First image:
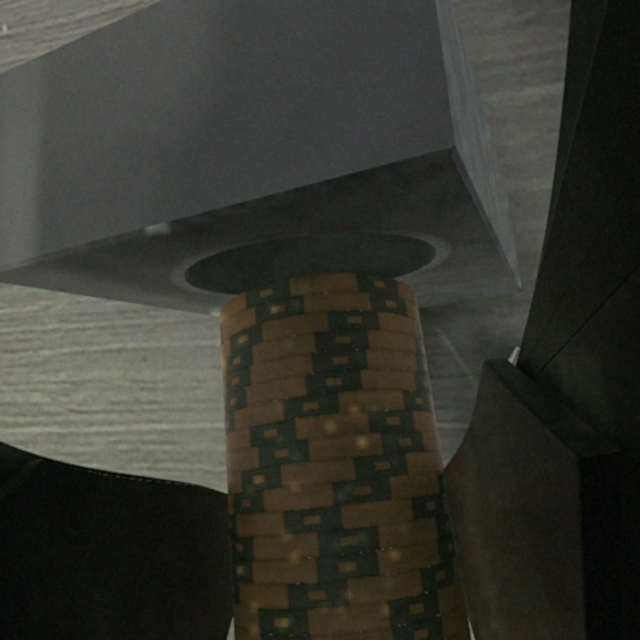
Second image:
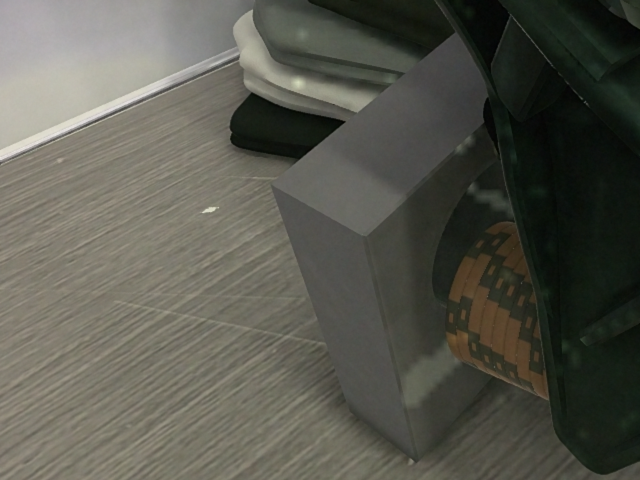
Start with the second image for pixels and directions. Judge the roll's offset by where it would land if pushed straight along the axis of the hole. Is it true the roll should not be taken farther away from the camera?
Yes

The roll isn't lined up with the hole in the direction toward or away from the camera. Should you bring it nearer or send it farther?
Nearer

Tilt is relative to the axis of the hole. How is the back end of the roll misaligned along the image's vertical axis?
Tilted up

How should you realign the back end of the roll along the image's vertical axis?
Tilt it down

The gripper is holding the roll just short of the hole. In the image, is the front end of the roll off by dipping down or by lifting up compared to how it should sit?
down

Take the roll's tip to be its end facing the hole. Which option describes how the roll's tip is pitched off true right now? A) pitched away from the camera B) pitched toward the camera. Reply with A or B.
A

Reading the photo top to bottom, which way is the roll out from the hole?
Toward the bottom

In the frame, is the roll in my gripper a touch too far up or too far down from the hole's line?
down
